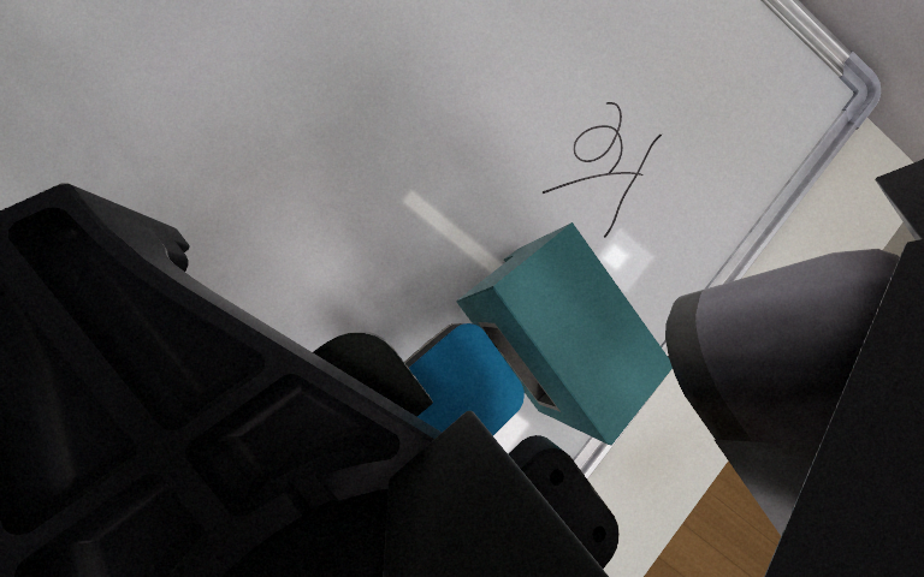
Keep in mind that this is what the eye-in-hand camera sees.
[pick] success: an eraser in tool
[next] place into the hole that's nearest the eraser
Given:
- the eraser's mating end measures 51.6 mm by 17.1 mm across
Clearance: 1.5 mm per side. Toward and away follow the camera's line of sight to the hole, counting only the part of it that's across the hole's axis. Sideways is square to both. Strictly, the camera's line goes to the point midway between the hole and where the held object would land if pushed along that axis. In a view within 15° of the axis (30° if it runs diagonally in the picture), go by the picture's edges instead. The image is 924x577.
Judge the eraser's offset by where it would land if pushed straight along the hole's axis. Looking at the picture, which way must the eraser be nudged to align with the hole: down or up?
Down
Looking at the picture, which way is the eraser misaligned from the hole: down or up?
Up
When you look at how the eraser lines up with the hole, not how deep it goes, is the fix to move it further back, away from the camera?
Yes
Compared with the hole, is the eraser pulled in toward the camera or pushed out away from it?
Pulled in
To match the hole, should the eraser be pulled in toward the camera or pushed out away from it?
Pushed out
